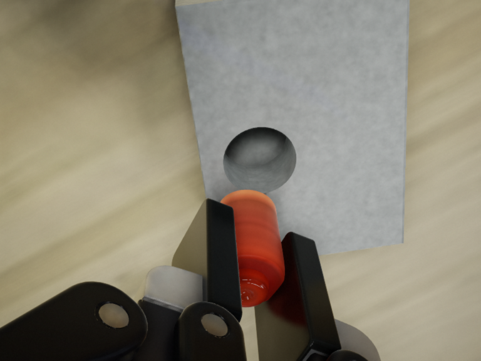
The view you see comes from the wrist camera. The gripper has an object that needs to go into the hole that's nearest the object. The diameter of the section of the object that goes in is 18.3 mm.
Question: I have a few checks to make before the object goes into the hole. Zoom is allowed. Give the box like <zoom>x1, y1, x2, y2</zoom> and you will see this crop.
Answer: <zoom>90, 50, 390, 350</zoom>
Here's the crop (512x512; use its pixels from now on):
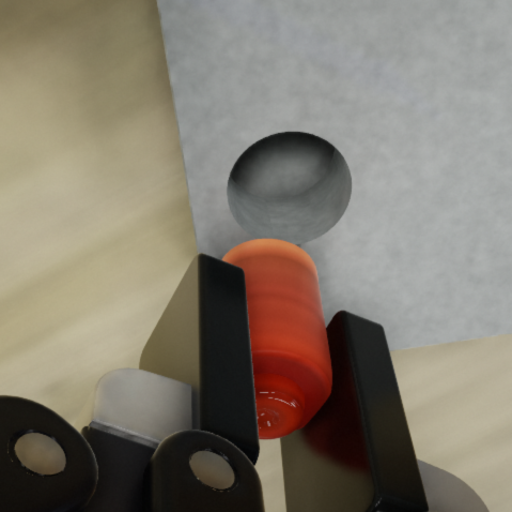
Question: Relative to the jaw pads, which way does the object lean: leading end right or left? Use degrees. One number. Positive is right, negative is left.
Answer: -1
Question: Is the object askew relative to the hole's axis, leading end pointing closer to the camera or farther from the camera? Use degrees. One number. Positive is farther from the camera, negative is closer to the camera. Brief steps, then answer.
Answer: Leading end at [267, 274]
20 mm back along its center line: [265, 372]
If it were straight, that would be at [280, 347]
The difference has a component of 24.2 px farther from the camera
At about 5.86 px/mm, that's 24.2 / 5.86 = 4.1 mm
Its rear end leans asin(4.1 / 20) = 12° that way, so its leading end points closer to the camera
Answer: -12
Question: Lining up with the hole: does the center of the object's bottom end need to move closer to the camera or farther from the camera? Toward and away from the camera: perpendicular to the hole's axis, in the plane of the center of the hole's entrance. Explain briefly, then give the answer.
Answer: Leading end at [267, 274], hole at [289, 190]
Gap along the axis ≈ 2.2 mm
Pushed straight in, it lands at [265, 267]
Its miss has a component of 70.2 px farther from the camera
Scale that way ≈ 5.66 px/mm
Offset = 70.2 / 5.66 = 12.4 mm
Answer: Closer
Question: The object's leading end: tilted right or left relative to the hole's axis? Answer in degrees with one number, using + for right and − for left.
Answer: 9
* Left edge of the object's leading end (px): [217, 280]
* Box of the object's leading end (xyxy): [216, 236, 317, 309]
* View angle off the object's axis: 44 degrees
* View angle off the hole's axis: 26 degrees
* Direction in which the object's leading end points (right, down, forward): [0.02, -0.65, 0.76]
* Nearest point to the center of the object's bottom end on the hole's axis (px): [291, 196]
